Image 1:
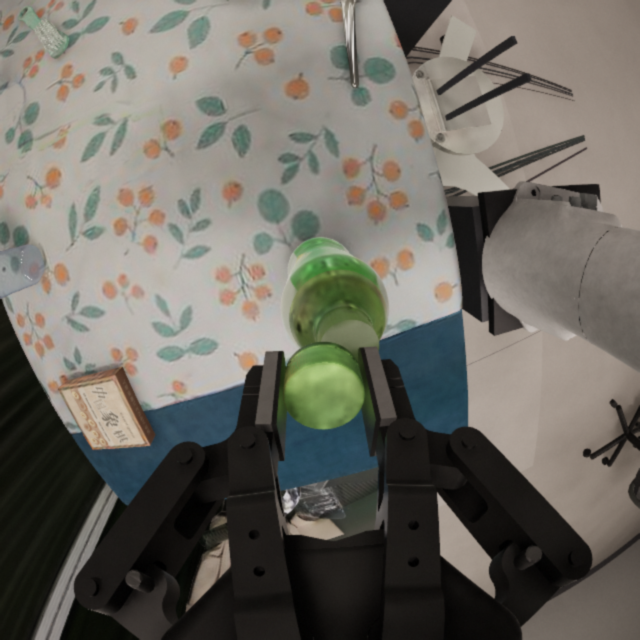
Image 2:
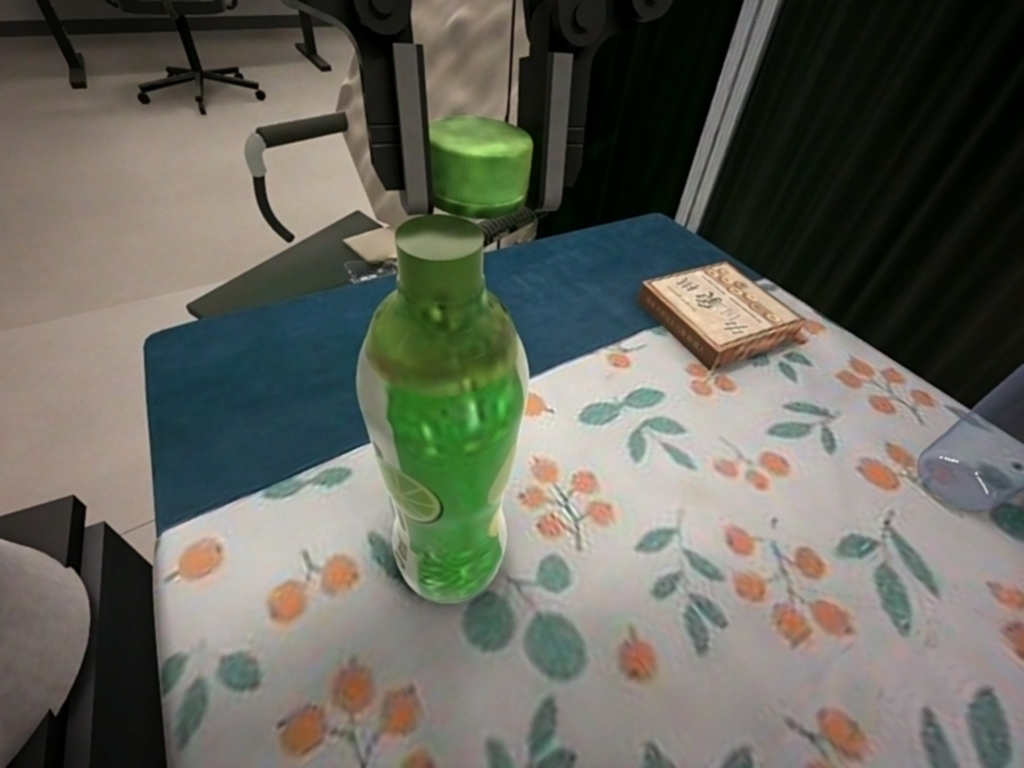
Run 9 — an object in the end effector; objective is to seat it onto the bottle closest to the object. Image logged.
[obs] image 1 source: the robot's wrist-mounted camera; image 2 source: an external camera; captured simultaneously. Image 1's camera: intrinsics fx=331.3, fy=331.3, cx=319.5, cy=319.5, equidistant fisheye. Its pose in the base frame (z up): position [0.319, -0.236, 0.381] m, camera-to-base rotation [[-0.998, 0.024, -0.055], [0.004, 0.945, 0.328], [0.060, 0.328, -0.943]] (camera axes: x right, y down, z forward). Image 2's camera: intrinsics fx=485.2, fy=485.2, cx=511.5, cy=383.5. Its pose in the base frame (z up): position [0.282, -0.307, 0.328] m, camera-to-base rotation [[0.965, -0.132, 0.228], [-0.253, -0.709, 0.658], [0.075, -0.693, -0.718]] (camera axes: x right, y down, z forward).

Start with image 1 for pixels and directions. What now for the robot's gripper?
Tilt the object's rear end 2° to the right, pivoting on its leading end. Shift the object 13.4 mm to the right and 5.5 mm nearer to the camera. Then push it straight on.
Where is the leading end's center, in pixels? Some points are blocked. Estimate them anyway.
(322, 375)
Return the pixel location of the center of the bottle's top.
(349, 348)
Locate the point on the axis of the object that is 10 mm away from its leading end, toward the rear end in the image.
(323, 388)
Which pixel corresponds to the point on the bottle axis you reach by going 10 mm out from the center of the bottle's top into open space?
(353, 359)
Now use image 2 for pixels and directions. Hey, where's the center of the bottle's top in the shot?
(439, 235)
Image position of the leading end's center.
(475, 194)
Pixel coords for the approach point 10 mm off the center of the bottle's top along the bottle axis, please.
(438, 201)
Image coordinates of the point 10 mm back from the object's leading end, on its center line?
(477, 159)
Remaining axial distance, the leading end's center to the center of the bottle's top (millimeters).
7.5 mm
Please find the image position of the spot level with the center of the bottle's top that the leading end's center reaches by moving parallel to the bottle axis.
(474, 218)
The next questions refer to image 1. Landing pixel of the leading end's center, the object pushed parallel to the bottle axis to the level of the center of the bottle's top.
(321, 367)
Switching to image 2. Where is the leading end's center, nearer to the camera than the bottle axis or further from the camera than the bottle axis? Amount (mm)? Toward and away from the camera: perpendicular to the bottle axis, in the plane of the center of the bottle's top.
10.3 mm further
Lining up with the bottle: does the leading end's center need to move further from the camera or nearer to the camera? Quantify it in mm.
10.3 mm nearer
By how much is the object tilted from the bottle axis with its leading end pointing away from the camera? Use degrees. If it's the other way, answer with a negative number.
-1
